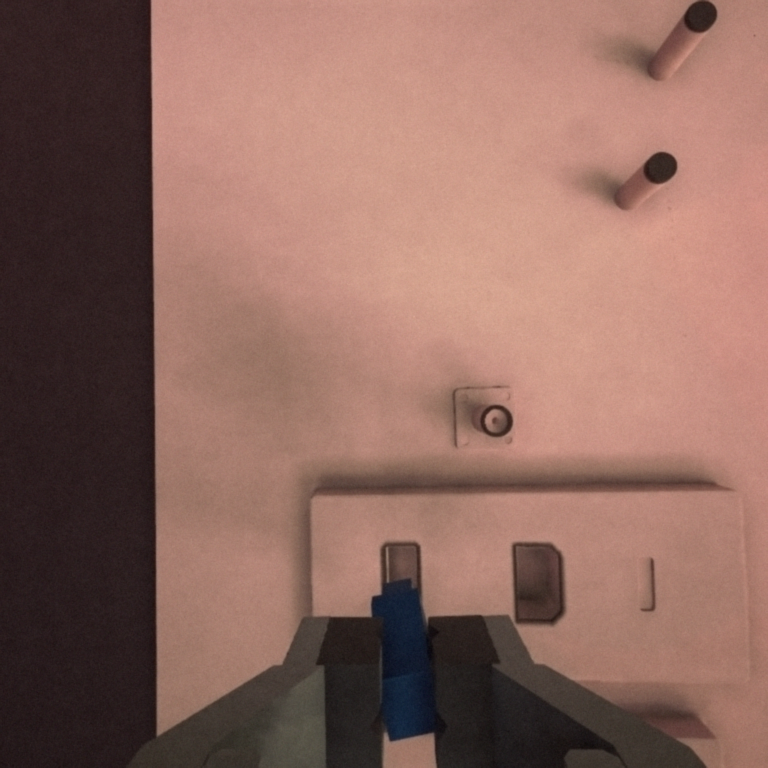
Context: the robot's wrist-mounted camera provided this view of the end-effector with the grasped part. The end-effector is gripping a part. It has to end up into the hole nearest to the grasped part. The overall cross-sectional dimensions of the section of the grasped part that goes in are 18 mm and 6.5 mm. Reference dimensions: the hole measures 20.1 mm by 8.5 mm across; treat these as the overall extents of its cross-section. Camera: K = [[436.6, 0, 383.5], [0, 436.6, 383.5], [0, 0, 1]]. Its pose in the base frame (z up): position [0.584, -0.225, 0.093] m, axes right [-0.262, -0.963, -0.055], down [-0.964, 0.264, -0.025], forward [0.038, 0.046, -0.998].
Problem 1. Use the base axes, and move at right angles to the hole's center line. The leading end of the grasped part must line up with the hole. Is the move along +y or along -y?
+y

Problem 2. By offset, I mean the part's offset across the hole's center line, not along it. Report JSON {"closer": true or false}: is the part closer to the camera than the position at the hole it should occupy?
{"closer": true}

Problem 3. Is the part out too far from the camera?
No

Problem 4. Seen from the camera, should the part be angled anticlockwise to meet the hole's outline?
No

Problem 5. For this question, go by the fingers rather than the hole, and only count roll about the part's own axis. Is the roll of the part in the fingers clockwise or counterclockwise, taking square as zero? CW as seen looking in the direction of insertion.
counterclockwise

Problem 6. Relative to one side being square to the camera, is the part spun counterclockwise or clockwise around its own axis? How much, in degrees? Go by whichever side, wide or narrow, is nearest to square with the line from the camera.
counterclockwise, 12 degrees

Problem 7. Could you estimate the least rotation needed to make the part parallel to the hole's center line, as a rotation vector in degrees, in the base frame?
[-2, 0, 0]

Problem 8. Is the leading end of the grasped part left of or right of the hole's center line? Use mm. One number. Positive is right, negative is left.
1

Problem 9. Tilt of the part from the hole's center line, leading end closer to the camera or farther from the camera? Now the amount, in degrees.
farther, 1 degree

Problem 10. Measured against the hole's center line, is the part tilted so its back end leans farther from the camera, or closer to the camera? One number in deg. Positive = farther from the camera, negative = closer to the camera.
-1

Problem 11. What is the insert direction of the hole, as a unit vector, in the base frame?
[0.00, 0.00, -1.00]

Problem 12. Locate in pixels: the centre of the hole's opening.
(402, 583)

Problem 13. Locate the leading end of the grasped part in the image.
(406, 621)

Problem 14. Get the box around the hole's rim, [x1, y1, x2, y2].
[385, 546, 418, 620]

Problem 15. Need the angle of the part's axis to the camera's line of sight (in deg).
26 degrees

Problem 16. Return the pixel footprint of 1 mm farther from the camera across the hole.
3.7

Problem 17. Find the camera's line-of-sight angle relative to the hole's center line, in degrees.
23 degrees

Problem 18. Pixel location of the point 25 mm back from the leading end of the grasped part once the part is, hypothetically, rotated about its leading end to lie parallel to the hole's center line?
(406, 703)

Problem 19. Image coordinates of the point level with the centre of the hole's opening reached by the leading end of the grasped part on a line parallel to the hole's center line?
(407, 571)
